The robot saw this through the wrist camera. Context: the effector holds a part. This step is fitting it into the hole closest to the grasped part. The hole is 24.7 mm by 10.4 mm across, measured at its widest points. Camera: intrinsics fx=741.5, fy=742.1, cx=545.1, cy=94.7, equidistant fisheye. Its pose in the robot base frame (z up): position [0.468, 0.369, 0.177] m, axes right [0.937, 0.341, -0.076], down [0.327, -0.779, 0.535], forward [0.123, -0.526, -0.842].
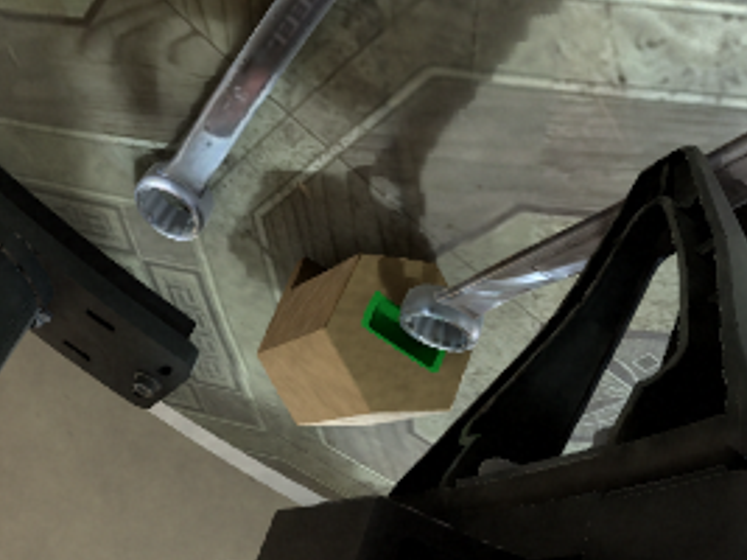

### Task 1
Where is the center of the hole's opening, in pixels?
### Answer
[406, 333]

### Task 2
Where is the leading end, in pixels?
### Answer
[420, 326]

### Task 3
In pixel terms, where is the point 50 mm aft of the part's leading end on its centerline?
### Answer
[523, 283]

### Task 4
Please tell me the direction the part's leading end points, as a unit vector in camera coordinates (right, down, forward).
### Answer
[-0.63, 0.44, 0.64]

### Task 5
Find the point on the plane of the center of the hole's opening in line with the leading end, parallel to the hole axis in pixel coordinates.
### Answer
[414, 329]

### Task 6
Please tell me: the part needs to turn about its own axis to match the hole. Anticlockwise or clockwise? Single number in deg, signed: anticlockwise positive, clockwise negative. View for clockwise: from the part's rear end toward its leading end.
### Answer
-3.6

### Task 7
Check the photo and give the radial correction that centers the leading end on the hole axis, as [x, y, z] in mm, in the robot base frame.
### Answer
[-2.0, 0.2, 2.8]

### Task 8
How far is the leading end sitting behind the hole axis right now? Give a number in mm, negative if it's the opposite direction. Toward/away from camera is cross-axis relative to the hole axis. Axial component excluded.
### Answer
3.4

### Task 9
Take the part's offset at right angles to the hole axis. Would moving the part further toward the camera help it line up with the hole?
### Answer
Yes

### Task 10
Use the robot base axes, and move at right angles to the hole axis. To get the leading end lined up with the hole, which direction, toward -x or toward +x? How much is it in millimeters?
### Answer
-x, 2.0 mm

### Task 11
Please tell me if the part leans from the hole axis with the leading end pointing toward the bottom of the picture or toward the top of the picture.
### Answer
Down

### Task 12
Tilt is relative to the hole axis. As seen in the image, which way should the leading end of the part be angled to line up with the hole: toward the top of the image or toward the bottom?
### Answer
top

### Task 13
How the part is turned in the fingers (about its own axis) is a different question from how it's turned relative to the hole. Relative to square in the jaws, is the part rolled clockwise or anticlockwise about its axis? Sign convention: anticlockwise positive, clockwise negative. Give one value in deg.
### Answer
2.6

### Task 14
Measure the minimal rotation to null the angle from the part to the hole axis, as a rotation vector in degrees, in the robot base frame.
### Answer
[-1, 1, -3]

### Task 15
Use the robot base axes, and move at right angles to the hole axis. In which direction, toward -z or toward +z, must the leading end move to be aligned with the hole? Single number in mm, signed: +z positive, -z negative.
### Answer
2.8

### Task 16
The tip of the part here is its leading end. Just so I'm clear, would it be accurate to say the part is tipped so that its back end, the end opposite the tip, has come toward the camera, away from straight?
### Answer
Yes

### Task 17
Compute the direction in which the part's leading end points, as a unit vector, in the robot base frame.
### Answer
[-0.36, -0.90, -0.25]

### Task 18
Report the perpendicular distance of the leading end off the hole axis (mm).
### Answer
3.4 mm
